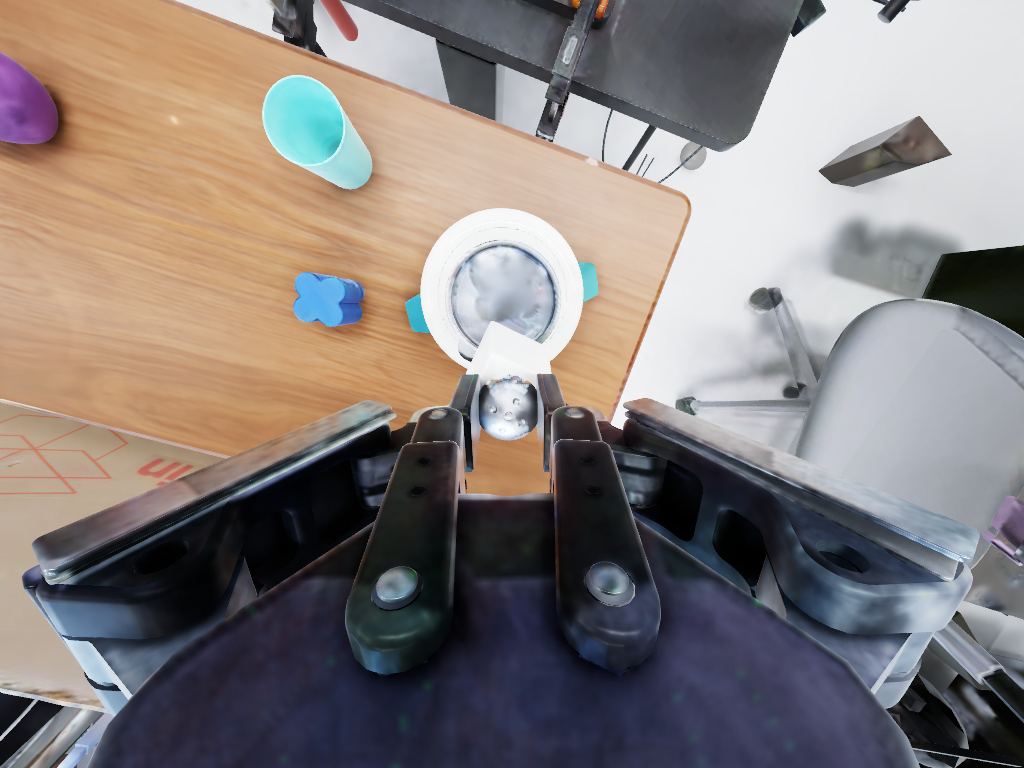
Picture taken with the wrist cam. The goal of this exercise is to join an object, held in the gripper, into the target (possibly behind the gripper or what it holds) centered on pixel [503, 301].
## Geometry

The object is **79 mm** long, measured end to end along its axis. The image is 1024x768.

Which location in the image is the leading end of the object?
(506, 360)
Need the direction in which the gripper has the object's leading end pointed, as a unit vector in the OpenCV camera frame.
[-0.02, -0.33, 0.94]
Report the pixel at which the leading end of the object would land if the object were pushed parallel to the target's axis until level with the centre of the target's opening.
(506, 360)
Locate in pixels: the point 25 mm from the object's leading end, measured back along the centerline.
(506, 374)
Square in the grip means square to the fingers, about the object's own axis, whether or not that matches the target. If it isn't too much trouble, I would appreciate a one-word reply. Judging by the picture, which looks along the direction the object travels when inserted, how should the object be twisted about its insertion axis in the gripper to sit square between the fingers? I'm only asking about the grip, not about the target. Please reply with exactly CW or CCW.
CCW
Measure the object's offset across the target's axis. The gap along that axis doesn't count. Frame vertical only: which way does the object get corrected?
Toward the top
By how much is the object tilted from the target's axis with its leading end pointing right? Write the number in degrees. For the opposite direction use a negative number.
1
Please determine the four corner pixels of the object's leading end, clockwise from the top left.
(491, 319), (548, 346), (520, 399), (465, 374)
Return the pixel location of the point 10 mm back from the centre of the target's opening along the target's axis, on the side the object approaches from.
(503, 301)
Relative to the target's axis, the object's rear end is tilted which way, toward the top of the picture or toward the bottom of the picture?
Down
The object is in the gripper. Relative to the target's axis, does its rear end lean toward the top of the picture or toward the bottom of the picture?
Down
